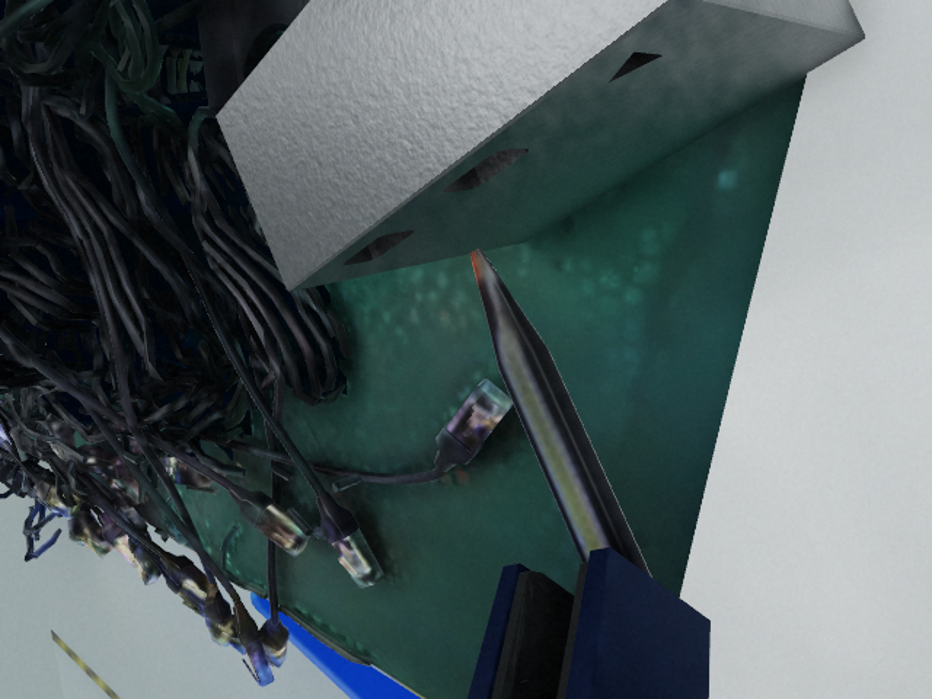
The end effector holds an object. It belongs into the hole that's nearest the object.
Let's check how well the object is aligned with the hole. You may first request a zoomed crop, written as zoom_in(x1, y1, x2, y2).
zoom_in(310, 110, 640, 440)
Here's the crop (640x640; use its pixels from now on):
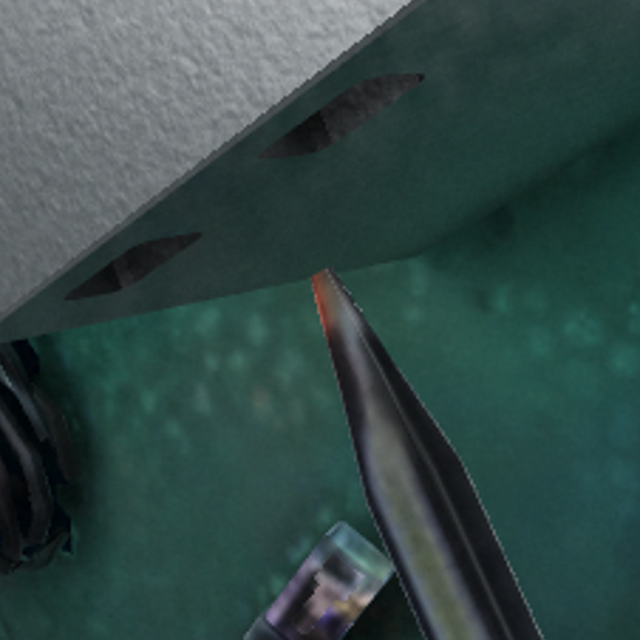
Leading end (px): (320, 272)
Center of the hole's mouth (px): (340, 117)
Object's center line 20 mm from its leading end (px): (411, 477)
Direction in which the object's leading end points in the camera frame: [-0.40, -0.91, 0.04]
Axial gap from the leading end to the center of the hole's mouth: 12.6 mm
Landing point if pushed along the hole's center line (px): (266, 144)
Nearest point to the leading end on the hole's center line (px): (395, 243)
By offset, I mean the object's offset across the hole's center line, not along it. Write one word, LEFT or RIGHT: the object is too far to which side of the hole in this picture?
LEFT
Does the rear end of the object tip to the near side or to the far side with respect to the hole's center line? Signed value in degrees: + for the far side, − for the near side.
+1
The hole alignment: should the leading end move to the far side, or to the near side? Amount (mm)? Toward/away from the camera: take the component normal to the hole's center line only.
2.1 mm to the far side
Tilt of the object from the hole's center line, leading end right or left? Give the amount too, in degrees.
1° left
